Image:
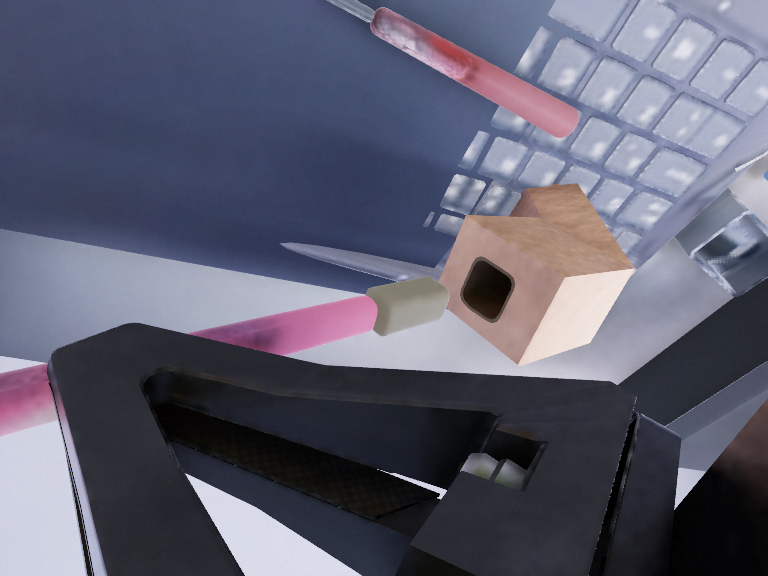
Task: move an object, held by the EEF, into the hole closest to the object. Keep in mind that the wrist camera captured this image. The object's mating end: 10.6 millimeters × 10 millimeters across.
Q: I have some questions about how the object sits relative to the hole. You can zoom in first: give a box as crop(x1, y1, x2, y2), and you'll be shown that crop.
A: crop(270, 150, 550, 430)
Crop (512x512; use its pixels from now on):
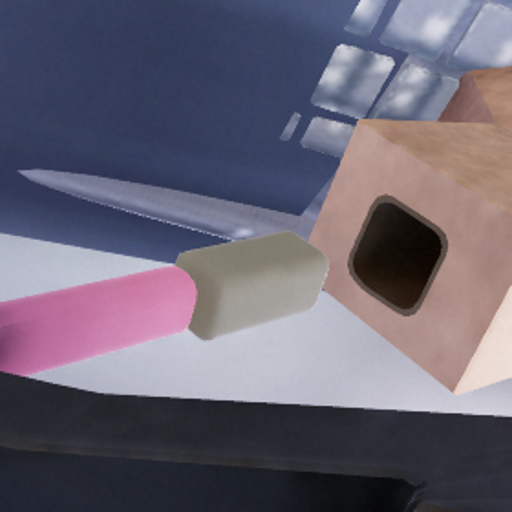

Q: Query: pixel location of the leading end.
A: (300, 269)

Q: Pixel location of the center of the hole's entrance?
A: (394, 256)

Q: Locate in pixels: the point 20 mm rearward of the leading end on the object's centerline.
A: (204, 294)

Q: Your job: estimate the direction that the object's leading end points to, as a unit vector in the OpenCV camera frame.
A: [0.72, -0.16, 0.68]

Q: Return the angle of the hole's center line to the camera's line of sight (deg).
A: 35.9°

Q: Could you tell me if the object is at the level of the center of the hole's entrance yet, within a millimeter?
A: no

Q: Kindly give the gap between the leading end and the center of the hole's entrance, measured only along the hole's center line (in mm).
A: 28 mm

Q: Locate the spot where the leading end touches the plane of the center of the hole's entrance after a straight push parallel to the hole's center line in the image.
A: (410, 255)

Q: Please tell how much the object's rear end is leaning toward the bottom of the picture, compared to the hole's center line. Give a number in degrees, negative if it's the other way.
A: 4.6

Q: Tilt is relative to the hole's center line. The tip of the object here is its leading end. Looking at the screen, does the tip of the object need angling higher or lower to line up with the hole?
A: Lower

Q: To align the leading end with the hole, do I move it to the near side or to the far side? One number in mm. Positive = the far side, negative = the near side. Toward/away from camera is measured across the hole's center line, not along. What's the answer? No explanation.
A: 3

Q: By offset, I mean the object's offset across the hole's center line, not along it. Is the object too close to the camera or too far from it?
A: Too close
